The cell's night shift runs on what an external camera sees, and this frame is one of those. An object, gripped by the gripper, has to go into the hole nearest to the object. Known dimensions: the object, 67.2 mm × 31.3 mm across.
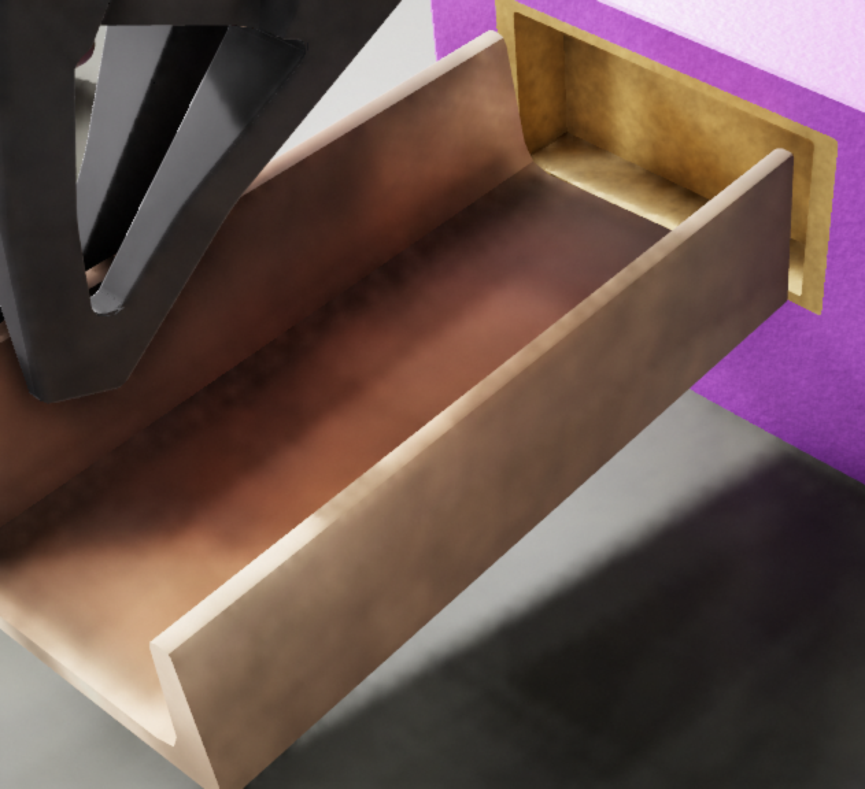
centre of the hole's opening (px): [654, 151]
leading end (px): [635, 163]
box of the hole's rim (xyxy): [513, 10, 814, 296]
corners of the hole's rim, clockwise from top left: [513, 10], [814, 141], [801, 296], [521, 158]
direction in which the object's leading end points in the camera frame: [0.60, -0.54, 0.59]
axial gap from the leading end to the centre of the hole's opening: 6 mm
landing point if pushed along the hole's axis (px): [655, 150]

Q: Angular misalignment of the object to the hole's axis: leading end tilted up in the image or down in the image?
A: up

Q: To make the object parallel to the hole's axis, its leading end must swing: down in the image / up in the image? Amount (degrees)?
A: 2.6° down
